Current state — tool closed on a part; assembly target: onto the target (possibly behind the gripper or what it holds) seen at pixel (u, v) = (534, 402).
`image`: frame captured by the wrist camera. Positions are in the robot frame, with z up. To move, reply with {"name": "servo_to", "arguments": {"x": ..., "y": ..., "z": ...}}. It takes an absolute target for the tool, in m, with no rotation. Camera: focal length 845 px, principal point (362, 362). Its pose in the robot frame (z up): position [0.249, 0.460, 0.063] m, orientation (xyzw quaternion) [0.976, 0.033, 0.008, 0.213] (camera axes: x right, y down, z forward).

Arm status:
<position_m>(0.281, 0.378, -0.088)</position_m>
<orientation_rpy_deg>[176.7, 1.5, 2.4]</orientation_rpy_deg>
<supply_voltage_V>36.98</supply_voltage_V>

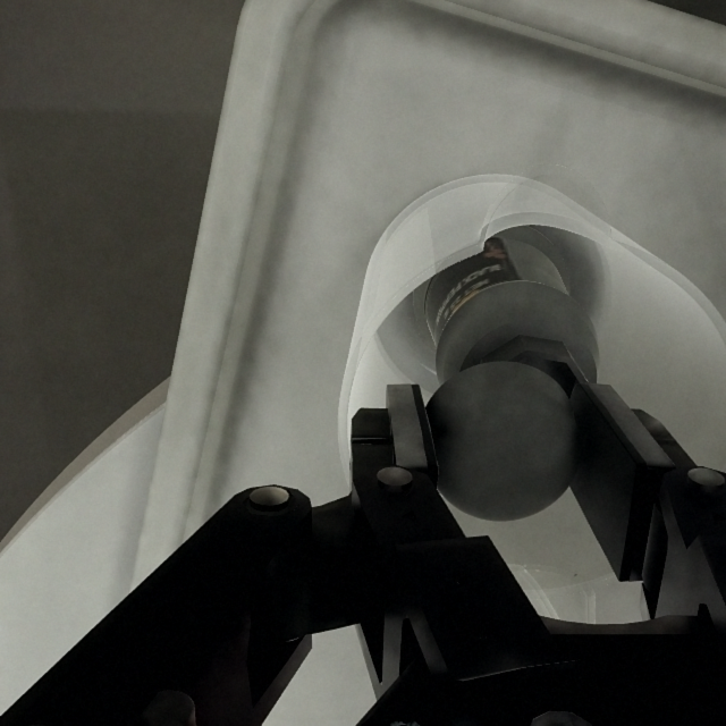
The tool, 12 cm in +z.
{"name": "servo_to", "arguments": {"x": 0.281, "y": 0.378, "z": 0.032}}
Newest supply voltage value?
36.98 V
